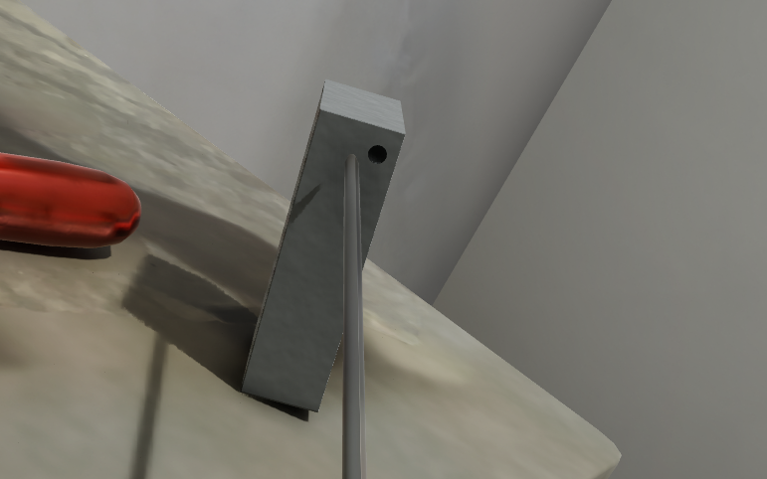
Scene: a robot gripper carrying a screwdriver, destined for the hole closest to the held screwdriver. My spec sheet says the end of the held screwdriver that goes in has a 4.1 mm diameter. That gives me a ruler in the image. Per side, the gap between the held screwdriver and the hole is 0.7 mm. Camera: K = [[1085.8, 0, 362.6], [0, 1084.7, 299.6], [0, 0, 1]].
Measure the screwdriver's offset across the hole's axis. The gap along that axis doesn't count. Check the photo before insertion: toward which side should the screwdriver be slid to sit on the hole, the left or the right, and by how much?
The right, 7.3 mm

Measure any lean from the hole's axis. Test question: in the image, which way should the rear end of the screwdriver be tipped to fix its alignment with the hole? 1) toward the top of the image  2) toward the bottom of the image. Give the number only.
1

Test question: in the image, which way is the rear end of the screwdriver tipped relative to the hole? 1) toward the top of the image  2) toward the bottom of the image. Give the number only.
2
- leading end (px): (351, 155)
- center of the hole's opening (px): (377, 154)
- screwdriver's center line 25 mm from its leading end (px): (351, 191)
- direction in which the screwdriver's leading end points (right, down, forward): [-0.01, -0.49, 0.87]
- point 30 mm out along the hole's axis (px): (378, 182)

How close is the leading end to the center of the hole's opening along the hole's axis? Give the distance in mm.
Can't tell exactly when looking along the axis: about 0 to 12 mm. A side view would help.
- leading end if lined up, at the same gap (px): (377, 157)
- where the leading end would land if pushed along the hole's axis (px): (351, 152)
